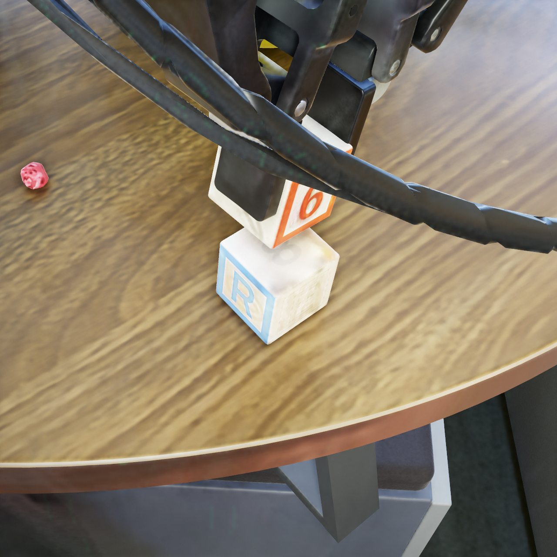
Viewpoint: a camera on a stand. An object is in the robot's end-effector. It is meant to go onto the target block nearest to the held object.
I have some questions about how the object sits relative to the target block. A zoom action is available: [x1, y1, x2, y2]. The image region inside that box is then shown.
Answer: [160, 100, 380, 320]
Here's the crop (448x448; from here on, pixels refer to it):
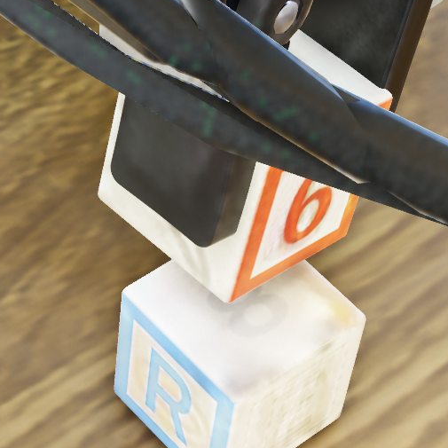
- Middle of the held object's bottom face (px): (222, 218)
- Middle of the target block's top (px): (244, 301)
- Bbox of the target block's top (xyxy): [118, 207, 371, 405]
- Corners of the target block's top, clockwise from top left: (118, 288), (252, 207), (371, 315), (236, 405)
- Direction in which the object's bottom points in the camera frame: [-0.21, 0.70, 0.69]
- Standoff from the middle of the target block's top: 6.5 mm
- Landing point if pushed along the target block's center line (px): (219, 244)
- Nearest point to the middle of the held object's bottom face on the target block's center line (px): (248, 276)
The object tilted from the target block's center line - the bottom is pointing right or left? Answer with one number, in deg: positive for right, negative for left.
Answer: -6
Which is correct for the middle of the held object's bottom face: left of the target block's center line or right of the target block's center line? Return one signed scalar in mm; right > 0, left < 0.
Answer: -5.4
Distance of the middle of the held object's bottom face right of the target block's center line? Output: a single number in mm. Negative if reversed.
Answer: -5.4
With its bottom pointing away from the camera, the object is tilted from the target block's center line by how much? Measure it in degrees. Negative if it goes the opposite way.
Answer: -9
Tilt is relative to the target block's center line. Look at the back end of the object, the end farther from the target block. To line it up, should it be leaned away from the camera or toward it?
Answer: Toward it
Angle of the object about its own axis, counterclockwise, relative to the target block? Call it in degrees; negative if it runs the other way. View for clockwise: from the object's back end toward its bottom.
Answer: 4
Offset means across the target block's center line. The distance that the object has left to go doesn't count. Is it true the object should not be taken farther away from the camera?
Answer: Yes
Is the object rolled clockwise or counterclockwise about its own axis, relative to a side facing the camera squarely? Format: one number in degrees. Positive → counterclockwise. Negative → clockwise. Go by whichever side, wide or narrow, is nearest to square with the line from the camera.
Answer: -34
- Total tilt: 11°
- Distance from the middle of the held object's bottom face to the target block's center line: 12.6 mm
